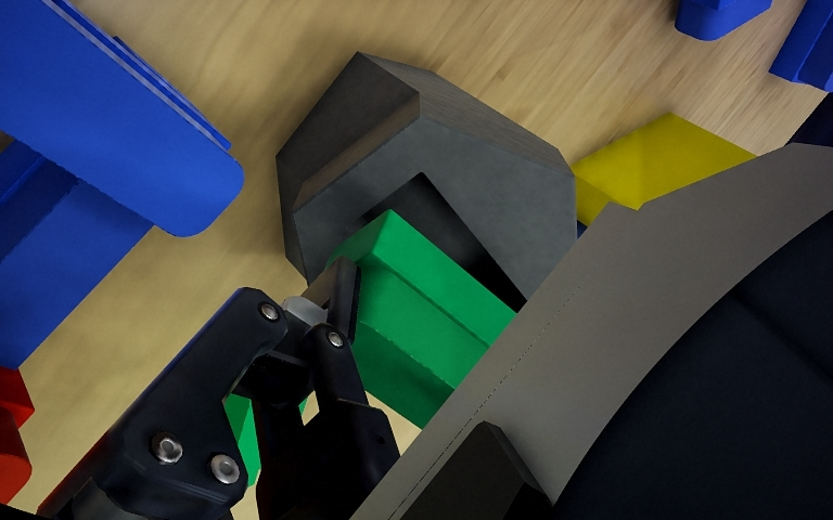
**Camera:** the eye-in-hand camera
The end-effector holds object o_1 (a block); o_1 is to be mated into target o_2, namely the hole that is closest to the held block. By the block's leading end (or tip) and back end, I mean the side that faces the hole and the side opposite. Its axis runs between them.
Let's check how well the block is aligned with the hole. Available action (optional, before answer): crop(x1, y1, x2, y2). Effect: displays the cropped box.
crop(240, 120, 570, 450)
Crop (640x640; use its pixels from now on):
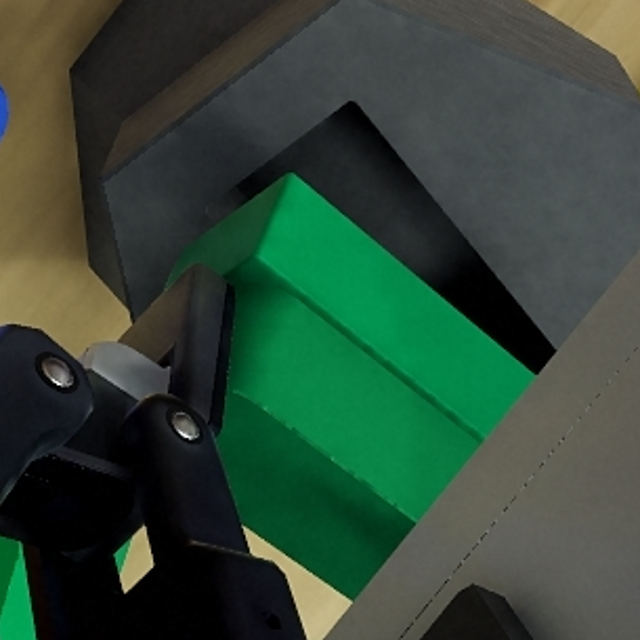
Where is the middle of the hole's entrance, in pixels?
(389,288)
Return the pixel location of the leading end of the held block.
(371,323)
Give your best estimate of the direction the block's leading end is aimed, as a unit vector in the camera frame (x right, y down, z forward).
[0.25, -0.70, 0.66]
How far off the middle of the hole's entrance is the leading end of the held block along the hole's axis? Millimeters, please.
13.5 mm
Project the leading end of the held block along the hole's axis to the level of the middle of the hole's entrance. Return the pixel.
(369,287)
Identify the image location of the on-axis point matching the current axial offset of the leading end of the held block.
(392,323)
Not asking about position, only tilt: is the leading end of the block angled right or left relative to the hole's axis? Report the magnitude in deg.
right, 16°
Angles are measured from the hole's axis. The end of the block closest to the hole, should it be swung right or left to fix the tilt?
It should be swung left.
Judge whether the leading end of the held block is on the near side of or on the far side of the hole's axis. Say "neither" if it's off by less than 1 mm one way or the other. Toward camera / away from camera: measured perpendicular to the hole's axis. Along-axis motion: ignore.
neither
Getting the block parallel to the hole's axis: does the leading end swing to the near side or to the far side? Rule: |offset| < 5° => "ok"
far side
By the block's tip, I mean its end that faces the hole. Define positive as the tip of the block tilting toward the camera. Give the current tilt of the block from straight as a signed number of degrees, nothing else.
20
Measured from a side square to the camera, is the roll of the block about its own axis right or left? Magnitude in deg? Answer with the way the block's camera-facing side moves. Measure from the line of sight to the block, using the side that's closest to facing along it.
right, 30°
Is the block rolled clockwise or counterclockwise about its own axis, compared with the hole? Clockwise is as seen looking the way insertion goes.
counterclockwise
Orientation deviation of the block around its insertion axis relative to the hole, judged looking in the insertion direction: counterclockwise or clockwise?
counterclockwise
